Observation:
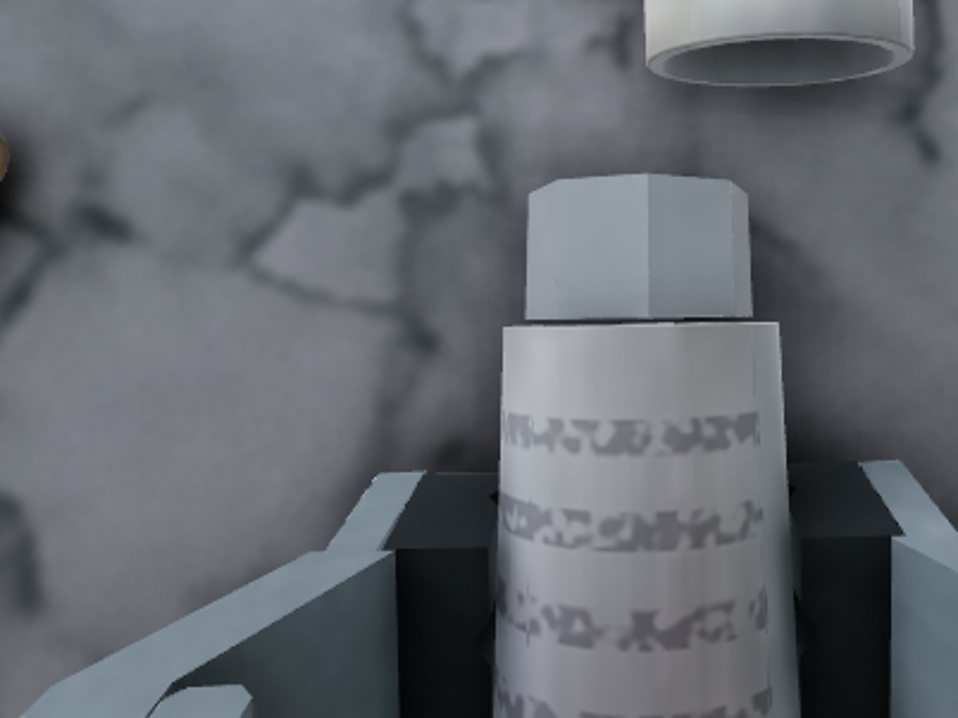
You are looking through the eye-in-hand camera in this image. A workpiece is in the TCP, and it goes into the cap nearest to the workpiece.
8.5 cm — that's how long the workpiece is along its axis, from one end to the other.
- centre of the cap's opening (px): x=776, y=64
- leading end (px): x=639, y=193
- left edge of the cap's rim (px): x=661, y=67
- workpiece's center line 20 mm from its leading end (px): x=641, y=383
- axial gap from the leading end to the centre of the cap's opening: 14 mm
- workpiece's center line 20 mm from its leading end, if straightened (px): x=640, y=380
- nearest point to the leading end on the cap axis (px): x=779, y=192
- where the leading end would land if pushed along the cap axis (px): x=638, y=66
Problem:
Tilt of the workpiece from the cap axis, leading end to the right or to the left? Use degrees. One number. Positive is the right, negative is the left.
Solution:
-1
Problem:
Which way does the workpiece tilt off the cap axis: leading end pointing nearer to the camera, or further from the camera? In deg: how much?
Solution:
8° further
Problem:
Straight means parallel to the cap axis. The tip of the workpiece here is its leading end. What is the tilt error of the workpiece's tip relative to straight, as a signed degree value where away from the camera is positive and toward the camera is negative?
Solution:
+8°
